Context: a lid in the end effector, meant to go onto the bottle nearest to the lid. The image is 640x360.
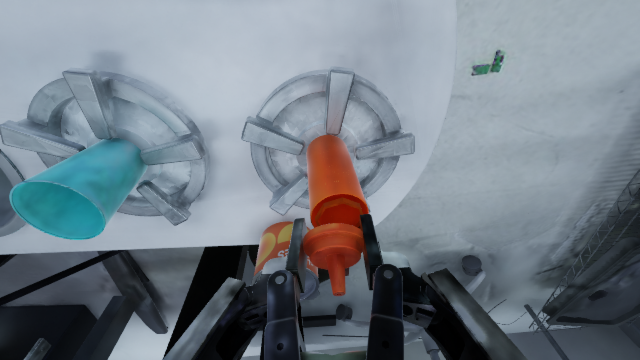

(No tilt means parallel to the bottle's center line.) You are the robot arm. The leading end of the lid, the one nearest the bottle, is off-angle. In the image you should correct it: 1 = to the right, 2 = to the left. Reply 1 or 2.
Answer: 2
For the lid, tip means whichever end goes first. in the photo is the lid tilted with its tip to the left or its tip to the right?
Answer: right
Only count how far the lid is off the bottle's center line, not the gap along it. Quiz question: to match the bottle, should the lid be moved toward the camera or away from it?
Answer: Toward it
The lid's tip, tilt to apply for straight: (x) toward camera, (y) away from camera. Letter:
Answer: y
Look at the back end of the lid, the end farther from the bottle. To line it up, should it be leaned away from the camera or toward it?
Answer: Toward it
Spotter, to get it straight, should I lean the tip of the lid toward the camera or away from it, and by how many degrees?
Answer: Away from the camera, 13°
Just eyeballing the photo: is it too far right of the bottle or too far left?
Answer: It's too far left.
